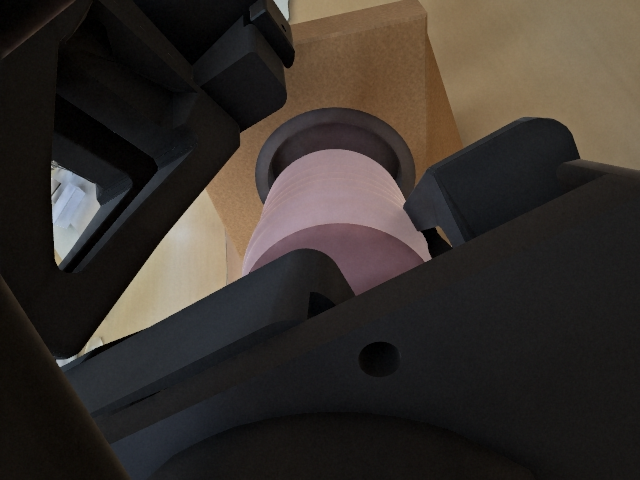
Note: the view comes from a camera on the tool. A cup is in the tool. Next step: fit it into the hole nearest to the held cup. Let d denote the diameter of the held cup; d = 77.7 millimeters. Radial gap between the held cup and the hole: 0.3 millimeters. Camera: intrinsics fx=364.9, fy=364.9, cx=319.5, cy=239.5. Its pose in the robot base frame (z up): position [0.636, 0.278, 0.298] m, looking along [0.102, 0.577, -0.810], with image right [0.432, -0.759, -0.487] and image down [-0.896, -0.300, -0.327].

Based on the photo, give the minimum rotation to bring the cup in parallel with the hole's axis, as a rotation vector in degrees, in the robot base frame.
[9, -18, -10]

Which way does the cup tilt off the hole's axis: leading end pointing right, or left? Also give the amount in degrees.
0°

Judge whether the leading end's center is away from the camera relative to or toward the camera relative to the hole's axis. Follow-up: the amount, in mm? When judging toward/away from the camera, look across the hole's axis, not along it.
away, 8.4 mm

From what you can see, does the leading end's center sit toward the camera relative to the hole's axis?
no

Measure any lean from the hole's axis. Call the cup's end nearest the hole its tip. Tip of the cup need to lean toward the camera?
Yes

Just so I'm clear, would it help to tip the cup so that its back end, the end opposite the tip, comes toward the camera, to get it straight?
No

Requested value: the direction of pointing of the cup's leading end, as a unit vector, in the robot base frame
[0.43, 0.61, -0.66]

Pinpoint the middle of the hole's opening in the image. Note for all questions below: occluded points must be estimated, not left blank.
(334, 184)

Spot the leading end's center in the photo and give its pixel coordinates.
(334, 220)

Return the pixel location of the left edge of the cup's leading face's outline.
(265, 218)

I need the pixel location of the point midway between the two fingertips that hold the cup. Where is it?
(333, 263)

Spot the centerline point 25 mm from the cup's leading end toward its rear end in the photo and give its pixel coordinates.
(334, 235)

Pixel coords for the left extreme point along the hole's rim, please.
(268, 183)

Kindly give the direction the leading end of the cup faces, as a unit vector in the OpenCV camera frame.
[0.04, -0.36, 0.93]

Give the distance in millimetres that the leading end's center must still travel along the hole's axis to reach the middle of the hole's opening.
22.0 mm

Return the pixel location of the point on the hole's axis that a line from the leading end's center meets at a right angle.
(333, 208)

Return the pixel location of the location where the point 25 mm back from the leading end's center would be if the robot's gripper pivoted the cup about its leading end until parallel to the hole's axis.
(333, 251)

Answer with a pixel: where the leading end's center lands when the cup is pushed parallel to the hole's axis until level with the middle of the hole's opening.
(334, 196)
